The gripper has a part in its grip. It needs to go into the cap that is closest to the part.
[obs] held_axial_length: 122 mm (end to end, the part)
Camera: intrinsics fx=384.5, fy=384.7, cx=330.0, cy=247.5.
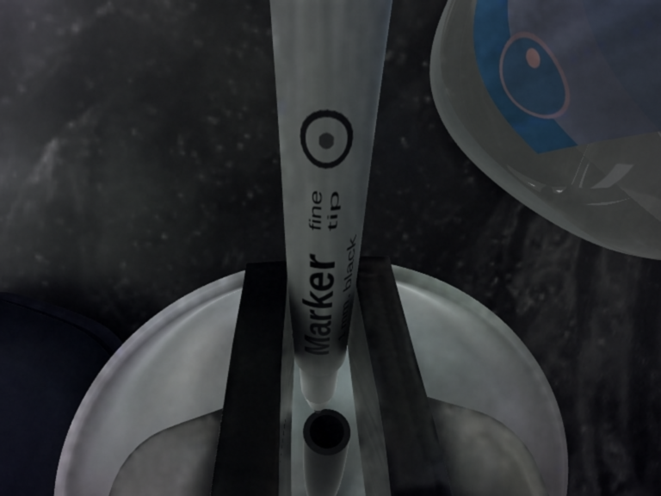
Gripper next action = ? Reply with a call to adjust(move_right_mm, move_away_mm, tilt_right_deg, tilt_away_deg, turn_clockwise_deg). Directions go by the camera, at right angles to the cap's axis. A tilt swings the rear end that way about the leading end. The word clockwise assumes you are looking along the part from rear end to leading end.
adjust(2.9, -3.3, 0, 12, 0)

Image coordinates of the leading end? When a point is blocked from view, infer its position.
(317, 411)

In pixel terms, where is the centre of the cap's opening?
(326, 431)

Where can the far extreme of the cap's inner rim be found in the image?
(327, 414)

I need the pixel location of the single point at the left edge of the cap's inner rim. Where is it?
(309, 429)

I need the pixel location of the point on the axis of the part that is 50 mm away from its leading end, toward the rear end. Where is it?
(320, 310)

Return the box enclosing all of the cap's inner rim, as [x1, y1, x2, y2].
[309, 414, 344, 448]

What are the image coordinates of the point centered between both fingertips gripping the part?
(319, 292)

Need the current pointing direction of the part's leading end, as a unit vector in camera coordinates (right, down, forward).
[-0.04, 0.67, 0.74]

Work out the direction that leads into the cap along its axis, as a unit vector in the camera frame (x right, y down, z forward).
[-0.05, 0.81, 0.59]

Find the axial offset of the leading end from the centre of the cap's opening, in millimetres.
4 mm

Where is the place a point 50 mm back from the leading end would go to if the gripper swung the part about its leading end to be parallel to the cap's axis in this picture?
(326, 269)

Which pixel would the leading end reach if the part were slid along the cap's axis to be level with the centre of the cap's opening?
(317, 418)
